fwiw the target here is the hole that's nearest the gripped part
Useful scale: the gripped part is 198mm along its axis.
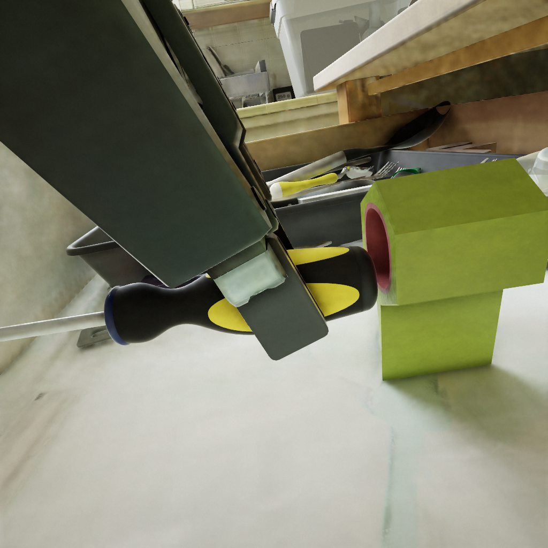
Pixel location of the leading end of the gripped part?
x=373, y=275

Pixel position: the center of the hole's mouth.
x=376, y=248

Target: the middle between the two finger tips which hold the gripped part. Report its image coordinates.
x=295, y=316

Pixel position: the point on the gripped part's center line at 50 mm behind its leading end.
x=238, y=297

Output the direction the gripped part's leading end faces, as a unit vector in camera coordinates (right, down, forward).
[0.99, -0.16, -0.05]

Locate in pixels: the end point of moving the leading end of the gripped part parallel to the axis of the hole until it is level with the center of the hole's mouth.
x=380, y=274

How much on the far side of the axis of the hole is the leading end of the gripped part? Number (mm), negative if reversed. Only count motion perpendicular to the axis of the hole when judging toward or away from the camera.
0.8
